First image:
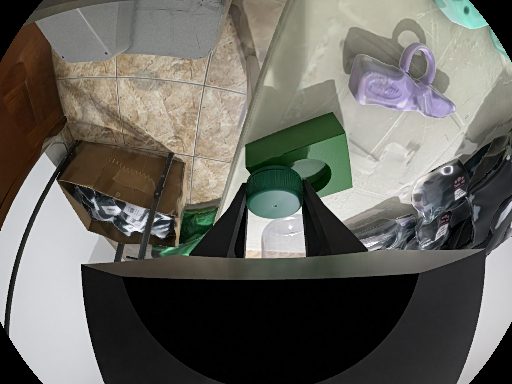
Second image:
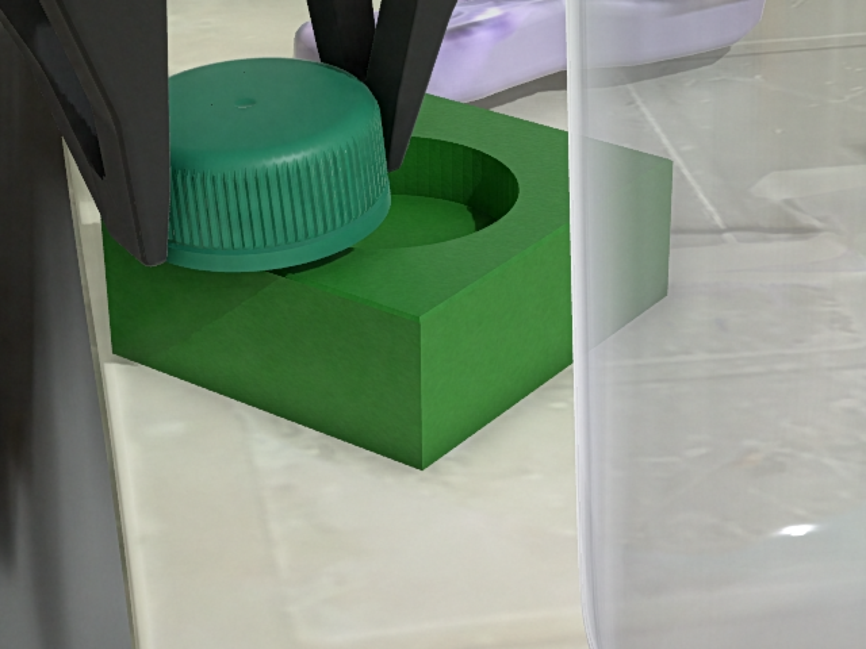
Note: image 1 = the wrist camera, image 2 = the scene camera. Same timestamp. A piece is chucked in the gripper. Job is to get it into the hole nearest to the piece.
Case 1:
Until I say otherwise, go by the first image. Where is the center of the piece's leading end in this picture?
[274, 185]
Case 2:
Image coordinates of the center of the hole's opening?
[304, 179]
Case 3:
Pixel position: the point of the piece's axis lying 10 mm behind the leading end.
[274, 195]
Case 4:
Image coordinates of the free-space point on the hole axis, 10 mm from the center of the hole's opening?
[306, 189]
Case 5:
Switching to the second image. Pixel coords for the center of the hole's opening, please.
[384, 189]
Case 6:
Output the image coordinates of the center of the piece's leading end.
[259, 209]
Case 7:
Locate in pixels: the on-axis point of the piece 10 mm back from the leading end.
[252, 153]
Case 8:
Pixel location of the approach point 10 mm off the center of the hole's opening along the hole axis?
[383, 134]
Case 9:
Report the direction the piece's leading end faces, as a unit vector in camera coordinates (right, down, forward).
[0.07, 0.87, 0.49]
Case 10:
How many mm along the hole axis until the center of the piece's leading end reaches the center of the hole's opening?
3 mm
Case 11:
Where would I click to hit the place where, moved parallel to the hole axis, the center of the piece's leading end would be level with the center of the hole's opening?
[260, 223]
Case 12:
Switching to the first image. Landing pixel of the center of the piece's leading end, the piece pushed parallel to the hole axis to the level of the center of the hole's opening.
[273, 182]
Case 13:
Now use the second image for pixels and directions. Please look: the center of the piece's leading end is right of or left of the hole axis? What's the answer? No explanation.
left
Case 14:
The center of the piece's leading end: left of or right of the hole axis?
left
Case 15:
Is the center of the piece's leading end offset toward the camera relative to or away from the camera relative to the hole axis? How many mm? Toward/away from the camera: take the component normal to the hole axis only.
12 mm toward
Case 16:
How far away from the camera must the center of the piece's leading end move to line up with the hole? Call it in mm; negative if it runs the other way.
12
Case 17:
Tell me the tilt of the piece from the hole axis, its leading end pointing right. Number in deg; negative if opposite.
3
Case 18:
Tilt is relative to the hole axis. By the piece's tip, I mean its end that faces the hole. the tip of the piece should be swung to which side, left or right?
left
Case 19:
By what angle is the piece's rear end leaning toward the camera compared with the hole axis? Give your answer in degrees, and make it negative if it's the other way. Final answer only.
1
